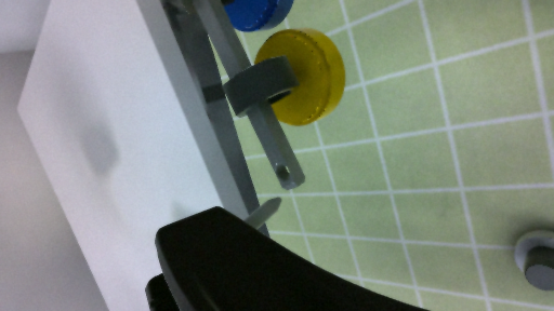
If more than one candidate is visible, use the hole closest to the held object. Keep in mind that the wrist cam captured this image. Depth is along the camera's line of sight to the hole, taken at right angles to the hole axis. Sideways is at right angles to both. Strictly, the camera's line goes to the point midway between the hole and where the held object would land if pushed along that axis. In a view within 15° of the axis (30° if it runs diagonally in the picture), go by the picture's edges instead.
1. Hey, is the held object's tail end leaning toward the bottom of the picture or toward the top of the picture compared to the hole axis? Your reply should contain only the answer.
down

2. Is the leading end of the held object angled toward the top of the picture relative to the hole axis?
yes

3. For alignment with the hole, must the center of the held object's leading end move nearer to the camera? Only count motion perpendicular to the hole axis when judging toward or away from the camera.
no

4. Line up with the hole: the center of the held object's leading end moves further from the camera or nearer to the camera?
further

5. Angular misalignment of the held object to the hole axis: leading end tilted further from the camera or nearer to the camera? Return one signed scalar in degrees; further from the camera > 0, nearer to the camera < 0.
3.1

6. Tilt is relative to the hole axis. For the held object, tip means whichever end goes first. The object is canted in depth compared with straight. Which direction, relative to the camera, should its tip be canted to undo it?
Toward the camera

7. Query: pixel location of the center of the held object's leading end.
(279, 199)

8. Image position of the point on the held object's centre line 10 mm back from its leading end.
(264, 212)

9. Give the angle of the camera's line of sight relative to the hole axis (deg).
45.6 deg

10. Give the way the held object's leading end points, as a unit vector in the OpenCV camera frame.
[0.54, -0.38, 0.75]

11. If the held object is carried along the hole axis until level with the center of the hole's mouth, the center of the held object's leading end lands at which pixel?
(301, 184)
